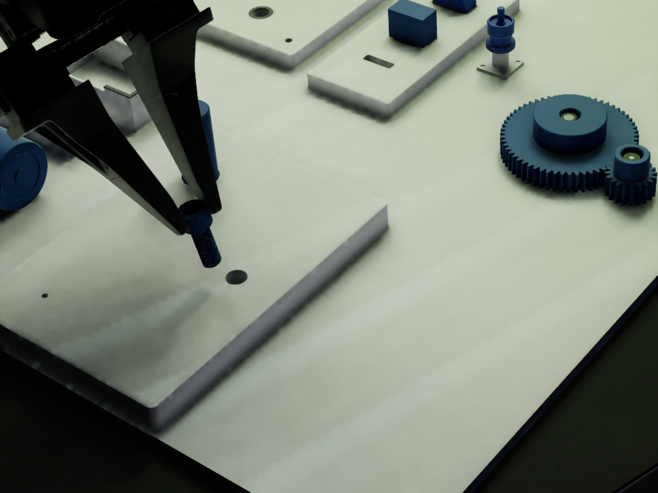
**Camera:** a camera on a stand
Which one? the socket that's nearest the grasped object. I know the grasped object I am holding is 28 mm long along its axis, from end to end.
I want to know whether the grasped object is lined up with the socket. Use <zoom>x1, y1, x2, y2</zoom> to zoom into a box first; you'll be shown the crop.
<zoom>160, 190, 270, 300</zoom>
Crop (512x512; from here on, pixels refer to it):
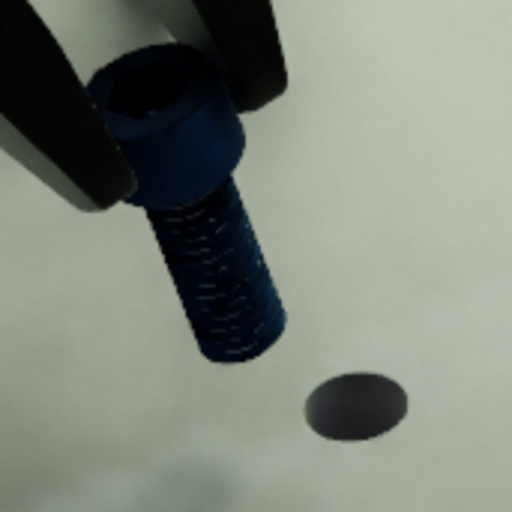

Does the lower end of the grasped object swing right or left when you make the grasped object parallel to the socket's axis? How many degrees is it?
Left, 10 degrees

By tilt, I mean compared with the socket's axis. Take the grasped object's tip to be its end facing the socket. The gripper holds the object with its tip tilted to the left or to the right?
The tip is tilted to the right.

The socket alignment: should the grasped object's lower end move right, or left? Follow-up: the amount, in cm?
Right, 0.87 cm

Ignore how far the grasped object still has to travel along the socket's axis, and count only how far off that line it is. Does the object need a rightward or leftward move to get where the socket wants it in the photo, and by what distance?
Rightward, 8.7 mm
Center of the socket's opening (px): x=355, y=406
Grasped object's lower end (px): x=243, y=334
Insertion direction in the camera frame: [0.06, 0.77, 0.64]
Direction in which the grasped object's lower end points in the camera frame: [0.24, 0.74, 0.63]
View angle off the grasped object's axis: 52 degrees
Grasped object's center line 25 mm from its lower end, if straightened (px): x=210, y=110
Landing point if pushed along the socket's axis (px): x=256, y=418
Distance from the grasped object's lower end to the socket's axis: 0.88 cm
